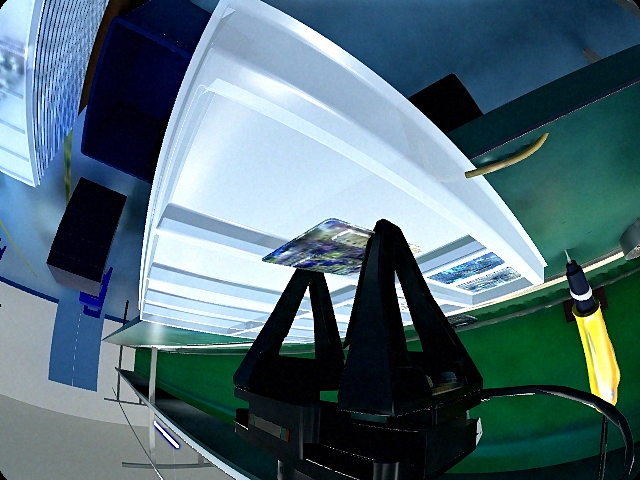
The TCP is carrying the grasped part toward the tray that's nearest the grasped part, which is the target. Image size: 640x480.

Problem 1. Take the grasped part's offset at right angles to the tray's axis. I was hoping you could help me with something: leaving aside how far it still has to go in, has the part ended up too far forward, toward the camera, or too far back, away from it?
back
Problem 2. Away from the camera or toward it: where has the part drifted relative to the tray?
Away from it
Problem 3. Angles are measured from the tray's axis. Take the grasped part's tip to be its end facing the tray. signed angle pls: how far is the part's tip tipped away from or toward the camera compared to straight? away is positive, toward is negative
-5°
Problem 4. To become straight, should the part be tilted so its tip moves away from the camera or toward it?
It should be tilted so its tip moves away from the camera.
